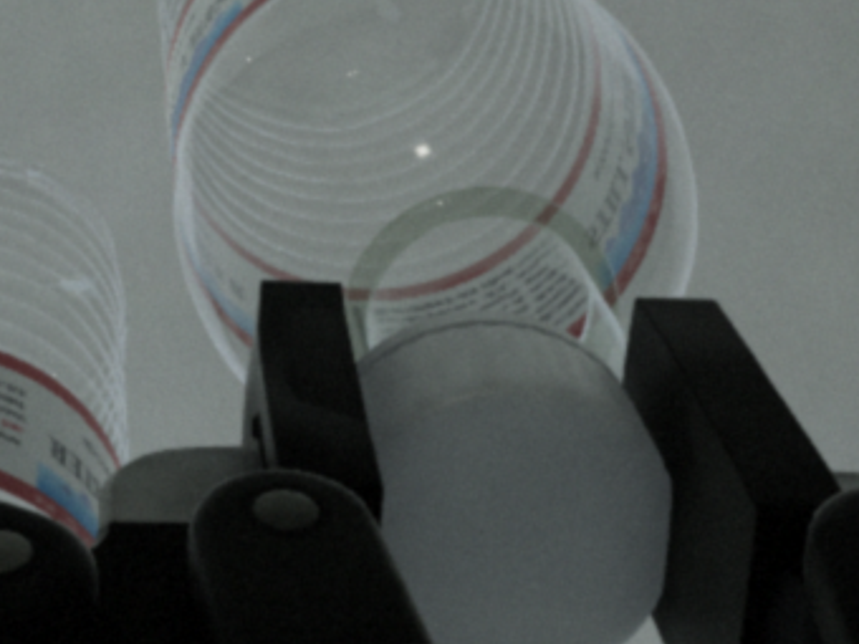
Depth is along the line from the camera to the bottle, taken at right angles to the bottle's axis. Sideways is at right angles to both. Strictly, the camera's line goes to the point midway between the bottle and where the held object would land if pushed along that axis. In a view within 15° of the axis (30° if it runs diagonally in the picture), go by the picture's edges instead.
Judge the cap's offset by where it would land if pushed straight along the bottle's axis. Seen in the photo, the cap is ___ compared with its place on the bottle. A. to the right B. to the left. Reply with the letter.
B
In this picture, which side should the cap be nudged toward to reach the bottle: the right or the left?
It should be nudged toward the right.
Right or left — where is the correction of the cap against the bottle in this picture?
Right
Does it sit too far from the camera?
No.
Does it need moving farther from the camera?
Yes.
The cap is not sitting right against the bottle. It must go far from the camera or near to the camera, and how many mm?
Far from the camera, by 8.1 mm.
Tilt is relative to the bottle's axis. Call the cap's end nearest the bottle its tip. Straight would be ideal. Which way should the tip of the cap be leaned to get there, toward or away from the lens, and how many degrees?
Toward the lens, 3°
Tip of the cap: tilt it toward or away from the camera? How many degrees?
Toward, 3°
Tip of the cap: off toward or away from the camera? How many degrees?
Away, 3°
